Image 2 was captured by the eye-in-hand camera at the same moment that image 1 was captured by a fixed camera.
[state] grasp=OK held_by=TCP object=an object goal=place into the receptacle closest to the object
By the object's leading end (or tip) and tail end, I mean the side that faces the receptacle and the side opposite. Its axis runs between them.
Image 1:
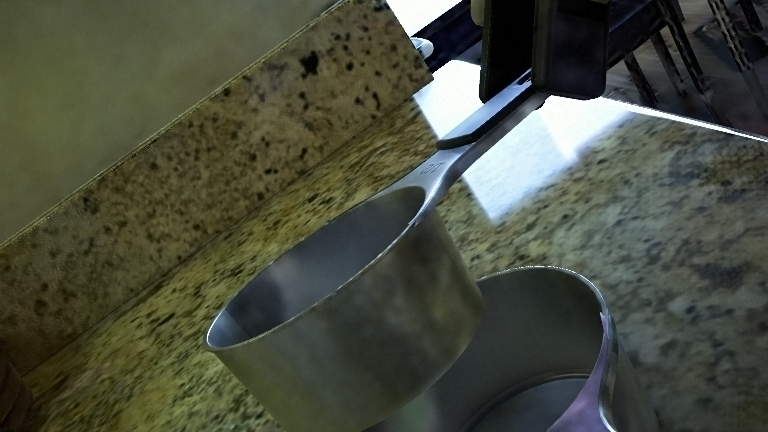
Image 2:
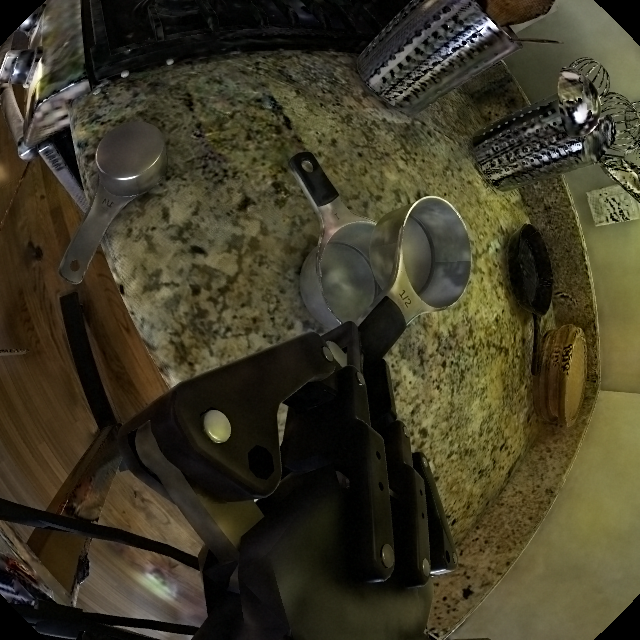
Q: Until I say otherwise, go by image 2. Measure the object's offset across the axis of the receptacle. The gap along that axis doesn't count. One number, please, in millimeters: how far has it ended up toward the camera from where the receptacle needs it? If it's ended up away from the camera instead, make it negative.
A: -16.5 mm
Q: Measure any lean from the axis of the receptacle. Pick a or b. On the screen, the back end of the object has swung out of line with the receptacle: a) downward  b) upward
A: a
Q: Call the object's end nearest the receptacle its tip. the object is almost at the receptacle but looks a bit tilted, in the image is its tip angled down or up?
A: its tip is angled up.
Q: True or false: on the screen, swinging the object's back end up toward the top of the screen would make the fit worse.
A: False
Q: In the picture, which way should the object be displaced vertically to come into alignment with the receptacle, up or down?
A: Down
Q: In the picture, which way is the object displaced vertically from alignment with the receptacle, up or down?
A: Up
